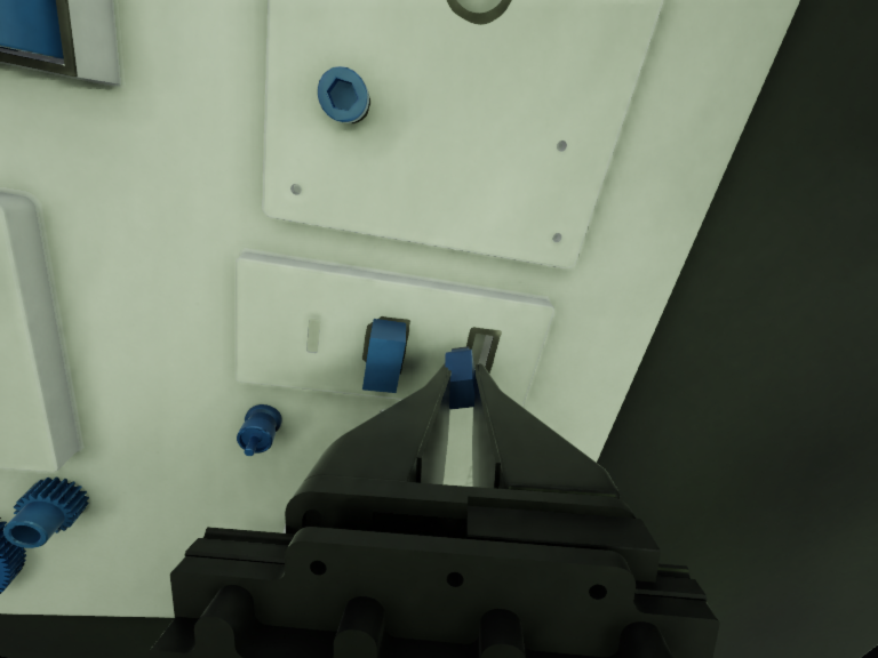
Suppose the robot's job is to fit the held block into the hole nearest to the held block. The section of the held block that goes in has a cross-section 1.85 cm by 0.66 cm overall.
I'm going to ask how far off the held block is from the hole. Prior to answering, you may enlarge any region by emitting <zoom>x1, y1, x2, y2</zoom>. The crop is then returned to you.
<zoom>390, 310, 530, 450</zoom>
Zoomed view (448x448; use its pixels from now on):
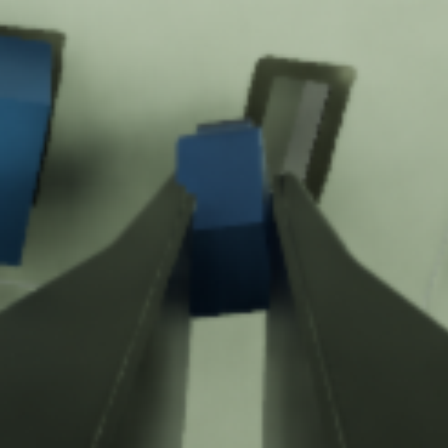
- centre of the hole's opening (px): (285, 149)
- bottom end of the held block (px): (235, 193)
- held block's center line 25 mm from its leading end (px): (227, 268)
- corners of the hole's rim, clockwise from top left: (273, 75), (332, 83), (295, 219), (239, 212)
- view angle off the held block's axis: 18°
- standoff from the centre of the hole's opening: 5 mm
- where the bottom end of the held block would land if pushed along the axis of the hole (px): (229, 171)
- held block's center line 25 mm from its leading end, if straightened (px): (270, 313)

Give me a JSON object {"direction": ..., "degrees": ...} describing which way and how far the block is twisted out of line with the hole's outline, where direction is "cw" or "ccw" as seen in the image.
{"direction": "ccw", "degrees": 20}

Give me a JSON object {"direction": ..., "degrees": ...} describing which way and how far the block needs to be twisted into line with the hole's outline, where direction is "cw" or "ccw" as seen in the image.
{"direction": "cw", "degrees": 20}

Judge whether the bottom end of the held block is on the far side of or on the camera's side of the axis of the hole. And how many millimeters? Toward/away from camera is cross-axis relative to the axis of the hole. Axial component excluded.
far side, 1 mm

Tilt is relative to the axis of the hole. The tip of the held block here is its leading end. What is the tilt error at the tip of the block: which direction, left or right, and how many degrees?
Right, 6°

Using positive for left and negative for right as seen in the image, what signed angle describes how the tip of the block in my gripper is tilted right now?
-6°

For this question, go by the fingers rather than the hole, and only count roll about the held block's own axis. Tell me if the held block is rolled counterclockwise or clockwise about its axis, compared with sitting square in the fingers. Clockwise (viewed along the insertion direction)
counterclockwise

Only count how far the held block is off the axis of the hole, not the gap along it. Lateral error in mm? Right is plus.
-7 mm

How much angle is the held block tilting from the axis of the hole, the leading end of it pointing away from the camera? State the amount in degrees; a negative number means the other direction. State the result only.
15

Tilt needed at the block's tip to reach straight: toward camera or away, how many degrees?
Toward, 15°
